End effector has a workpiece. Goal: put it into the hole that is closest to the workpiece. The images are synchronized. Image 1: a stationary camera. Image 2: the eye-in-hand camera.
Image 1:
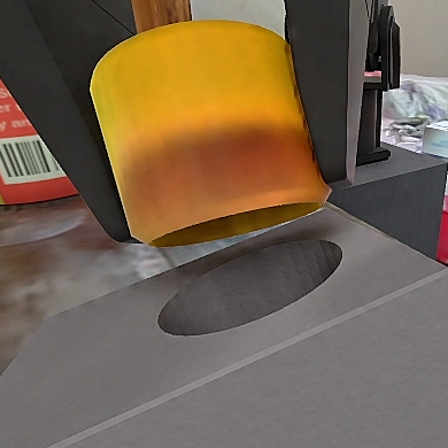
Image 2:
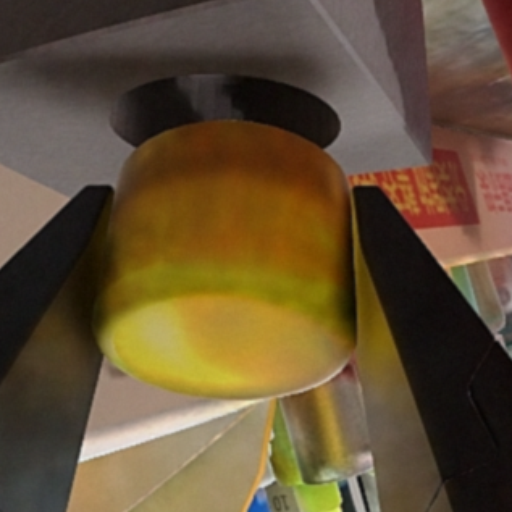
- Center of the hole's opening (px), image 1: (251, 280)
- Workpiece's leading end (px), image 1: (239, 226)
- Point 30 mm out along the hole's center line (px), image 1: (179, 112)
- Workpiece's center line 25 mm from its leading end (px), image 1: (201, 82)
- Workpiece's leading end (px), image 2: (234, 191)
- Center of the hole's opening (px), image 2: (224, 127)
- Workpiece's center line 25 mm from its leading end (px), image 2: (223, 344)
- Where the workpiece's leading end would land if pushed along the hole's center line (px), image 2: (236, 127)
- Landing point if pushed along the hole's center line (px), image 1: (261, 277)
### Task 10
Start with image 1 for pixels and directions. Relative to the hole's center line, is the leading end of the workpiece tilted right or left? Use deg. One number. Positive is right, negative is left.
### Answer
-7.7
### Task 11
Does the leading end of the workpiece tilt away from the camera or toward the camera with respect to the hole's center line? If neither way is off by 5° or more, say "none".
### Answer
Toward
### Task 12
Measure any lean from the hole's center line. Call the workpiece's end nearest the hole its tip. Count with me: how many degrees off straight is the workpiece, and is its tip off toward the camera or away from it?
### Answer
18.5 degrees, toward the camera.
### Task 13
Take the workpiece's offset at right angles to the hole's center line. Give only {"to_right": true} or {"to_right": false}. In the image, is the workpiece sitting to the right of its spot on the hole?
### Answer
{"to_right": true}
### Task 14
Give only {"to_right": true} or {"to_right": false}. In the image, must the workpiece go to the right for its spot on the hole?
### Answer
{"to_right": false}
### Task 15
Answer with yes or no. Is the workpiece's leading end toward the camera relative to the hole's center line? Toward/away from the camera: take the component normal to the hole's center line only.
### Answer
Yes
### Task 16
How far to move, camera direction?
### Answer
1 mm away from the camera.
